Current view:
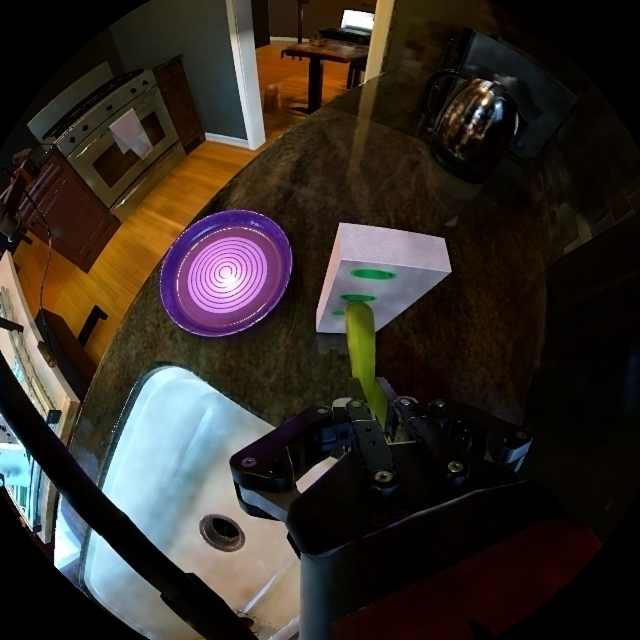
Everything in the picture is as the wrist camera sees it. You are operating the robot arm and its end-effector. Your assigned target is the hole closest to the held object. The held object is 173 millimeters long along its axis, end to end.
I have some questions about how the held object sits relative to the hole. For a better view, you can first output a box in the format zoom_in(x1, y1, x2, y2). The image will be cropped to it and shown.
zoom_in(300, 270, 430, 400)
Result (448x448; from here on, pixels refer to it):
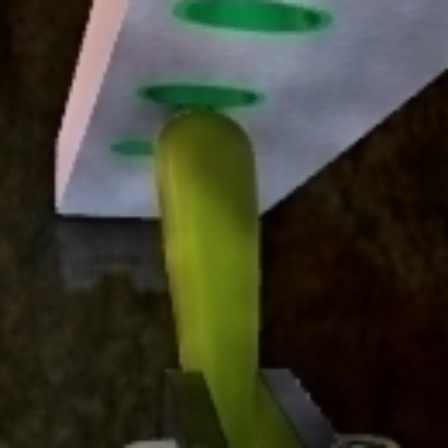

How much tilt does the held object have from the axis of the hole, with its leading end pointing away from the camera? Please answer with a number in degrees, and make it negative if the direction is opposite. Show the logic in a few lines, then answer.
If it were straight, the held object would be seen about 70° from end-on
It's seen about 64° from end-on
Its rear end leans 70 - 64 = 6° nearer to the camera, so its leading end points further from the camera
Answer: +6

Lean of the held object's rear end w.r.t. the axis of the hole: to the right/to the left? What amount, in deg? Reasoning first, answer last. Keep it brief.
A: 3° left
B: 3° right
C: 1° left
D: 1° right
Leading end at (201, 111)
50 mm back along its center line: (216, 328)
If it were straight, that would be at (204, 332)
The difference has a component of 11.5 px to the right
At about 4.75 px/mm, that's 11.5 / 4.75 = 2.4 mm
Its rear end leans asin(2.4 / 50) = 3° that way, so its leading end points to the left
Answer: B

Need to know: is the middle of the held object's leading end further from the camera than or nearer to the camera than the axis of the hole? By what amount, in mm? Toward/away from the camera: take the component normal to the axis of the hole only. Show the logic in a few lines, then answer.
Leading end at (201, 111), hole at (202, 95)
Gap along the axis ≈ 1.1 mm
Pushed straight in, it lands at (201, 106)
Its miss has a component of 10.7 px further from the camera
Scale that way ≈ 1.59 px/mm
Offset = 10.7 / 1.59 = 6.7 mm
Answer: Further, 6.7 mm
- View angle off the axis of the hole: 69°
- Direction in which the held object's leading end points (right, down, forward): [-0.01, -0.92, 0.39]
